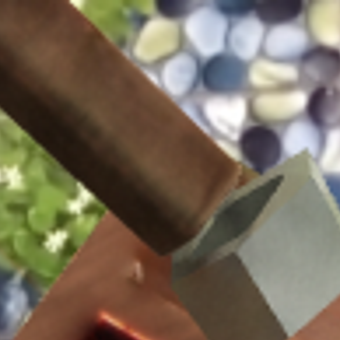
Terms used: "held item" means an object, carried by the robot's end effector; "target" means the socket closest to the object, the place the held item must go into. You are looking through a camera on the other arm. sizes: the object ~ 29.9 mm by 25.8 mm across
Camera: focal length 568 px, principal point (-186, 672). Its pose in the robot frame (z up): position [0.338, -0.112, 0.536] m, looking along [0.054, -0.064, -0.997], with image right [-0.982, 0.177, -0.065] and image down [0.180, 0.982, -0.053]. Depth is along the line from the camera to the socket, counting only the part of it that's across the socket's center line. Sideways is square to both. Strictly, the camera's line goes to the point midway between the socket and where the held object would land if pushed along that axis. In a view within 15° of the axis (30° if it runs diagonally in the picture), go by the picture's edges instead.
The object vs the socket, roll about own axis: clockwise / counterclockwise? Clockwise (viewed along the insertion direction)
clockwise
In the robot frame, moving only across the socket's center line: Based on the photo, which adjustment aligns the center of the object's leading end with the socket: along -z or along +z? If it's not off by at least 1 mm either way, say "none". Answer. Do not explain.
+z
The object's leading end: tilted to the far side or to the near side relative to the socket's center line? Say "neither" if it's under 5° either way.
near side
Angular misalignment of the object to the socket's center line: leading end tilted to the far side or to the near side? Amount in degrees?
8.7° to the near side
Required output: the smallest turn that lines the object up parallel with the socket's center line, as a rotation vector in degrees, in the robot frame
[-9, -9, 0]
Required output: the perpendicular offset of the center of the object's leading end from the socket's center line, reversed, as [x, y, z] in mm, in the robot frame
[-5.0, -1.3, 5.4]
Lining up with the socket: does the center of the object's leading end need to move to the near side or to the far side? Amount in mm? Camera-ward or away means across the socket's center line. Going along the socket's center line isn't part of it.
Unclear from this view: probably between 5.0 mm to the near side and 12.0 mm to the far side. I'd look again from closer, or from another side.
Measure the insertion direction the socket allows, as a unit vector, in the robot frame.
[-0.64, 0.63, -0.44]
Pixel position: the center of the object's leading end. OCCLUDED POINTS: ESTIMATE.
(203, 219)
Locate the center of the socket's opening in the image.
(234, 219)
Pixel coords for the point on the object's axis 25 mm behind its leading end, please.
(159, 177)
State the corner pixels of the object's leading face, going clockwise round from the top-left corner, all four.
(210, 201), (248, 171), (196, 238), (163, 262)
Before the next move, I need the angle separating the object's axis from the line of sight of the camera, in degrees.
80.3
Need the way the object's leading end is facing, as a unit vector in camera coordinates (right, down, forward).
[0.81, 0.57, 0.14]
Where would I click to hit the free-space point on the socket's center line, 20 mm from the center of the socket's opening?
(208, 177)
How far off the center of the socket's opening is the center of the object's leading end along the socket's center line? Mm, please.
8.4 mm
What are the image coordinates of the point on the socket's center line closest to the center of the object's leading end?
(223, 202)
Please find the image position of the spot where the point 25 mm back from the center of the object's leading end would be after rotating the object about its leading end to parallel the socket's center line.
(170, 167)
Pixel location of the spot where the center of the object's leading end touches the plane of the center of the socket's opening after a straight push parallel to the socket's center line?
(214, 236)
